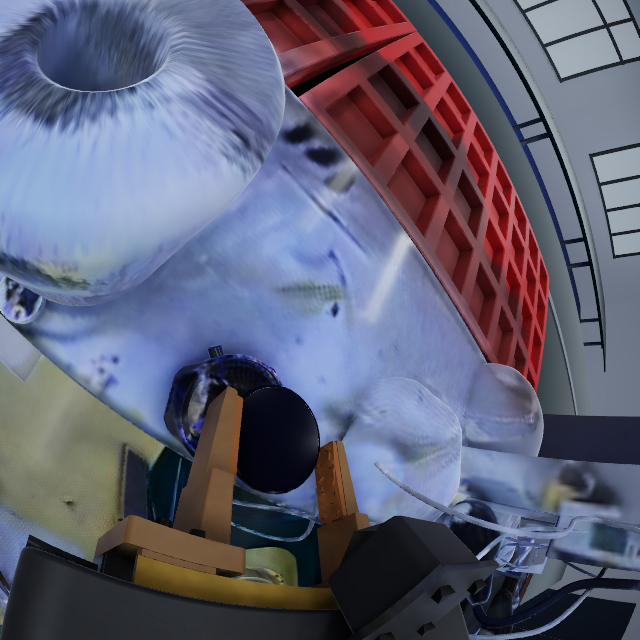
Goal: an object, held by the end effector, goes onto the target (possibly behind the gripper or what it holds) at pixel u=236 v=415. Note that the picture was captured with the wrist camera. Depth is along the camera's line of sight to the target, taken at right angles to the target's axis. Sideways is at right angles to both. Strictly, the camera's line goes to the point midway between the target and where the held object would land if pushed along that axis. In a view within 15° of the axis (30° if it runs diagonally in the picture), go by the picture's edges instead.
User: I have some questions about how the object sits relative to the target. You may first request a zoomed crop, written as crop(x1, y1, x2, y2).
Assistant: crop(120, 290, 380, 550)
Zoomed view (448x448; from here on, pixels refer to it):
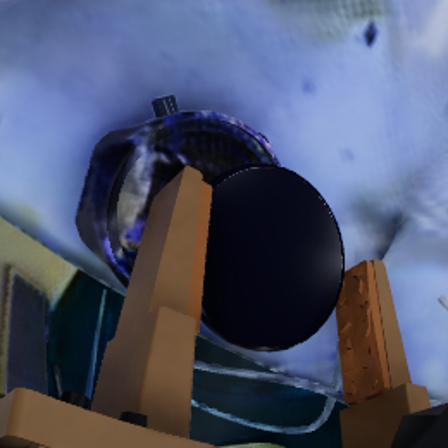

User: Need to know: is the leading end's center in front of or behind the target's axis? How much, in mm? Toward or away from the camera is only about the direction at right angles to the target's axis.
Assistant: Behind, 15.8 mm

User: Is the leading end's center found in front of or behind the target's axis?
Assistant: Behind
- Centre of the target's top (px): [200, 215]
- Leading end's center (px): [265, 257]
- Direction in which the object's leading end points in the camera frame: [-0.65, 0.33, 0.68]
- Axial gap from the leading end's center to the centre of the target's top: 7.8 mm
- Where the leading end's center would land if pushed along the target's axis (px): [249, 249]
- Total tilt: 17 degrees
